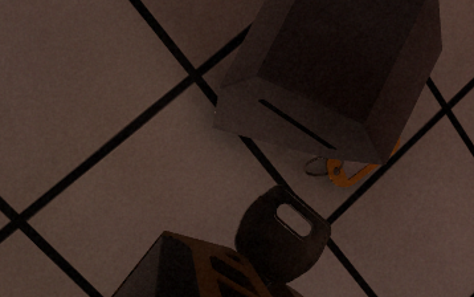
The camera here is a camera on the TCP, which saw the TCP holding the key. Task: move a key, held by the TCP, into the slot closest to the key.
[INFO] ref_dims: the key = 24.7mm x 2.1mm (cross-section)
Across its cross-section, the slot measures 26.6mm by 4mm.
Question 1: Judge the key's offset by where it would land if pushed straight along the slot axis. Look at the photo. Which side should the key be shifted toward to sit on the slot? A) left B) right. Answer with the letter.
A
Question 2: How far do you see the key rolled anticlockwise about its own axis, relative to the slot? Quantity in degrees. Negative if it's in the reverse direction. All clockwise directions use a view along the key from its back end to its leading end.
+17
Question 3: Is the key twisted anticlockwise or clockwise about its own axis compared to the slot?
Anticlockwise
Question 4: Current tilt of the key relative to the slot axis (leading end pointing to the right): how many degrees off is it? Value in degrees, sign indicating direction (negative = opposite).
+13
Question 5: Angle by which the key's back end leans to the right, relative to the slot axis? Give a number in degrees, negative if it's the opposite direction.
-13
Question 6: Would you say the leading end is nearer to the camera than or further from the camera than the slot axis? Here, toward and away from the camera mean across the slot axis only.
Further
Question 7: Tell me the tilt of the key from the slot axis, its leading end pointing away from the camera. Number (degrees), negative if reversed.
+3
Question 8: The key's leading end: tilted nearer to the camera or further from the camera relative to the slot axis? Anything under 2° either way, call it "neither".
Further
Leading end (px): (307, 204)
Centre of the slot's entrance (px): (298, 125)
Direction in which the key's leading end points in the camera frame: [0.64, -0.76, 0.06]
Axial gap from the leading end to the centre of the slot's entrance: 17 mm
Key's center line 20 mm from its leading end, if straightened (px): (275, 268)
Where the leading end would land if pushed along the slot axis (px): (334, 149)
